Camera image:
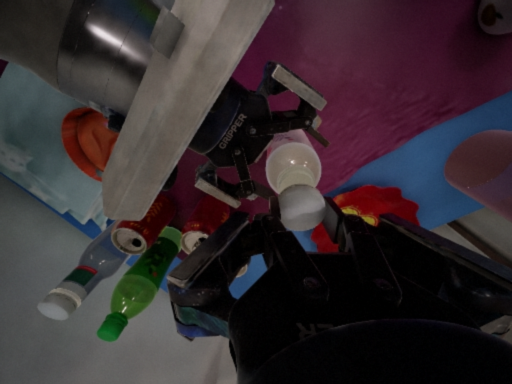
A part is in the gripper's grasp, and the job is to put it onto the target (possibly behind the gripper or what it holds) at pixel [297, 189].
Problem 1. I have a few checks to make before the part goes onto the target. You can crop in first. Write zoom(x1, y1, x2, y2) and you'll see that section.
zoom(250, 130, 350, 230)
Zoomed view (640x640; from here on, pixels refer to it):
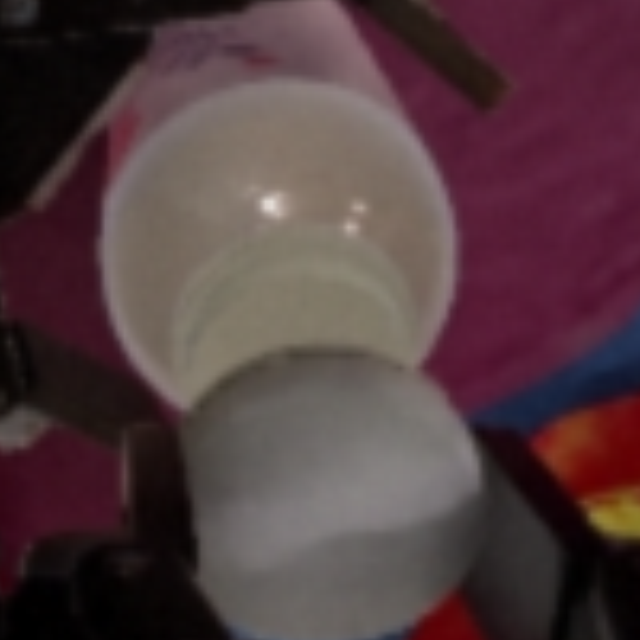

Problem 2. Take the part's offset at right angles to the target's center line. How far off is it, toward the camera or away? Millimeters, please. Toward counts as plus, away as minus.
+3 mm

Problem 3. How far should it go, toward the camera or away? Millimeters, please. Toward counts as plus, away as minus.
-3 mm

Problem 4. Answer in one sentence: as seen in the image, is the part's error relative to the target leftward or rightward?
Its error is leftward.

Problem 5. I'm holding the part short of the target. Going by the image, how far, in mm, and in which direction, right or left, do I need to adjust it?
2 mm, right

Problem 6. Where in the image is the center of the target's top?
(301, 383)

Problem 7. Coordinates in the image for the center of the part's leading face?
(314, 477)

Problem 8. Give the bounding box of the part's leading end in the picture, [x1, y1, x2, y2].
[163, 341, 468, 598]

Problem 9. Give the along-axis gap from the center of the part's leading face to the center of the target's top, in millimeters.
32 mm

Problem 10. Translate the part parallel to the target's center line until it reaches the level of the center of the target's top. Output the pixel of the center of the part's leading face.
(287, 367)
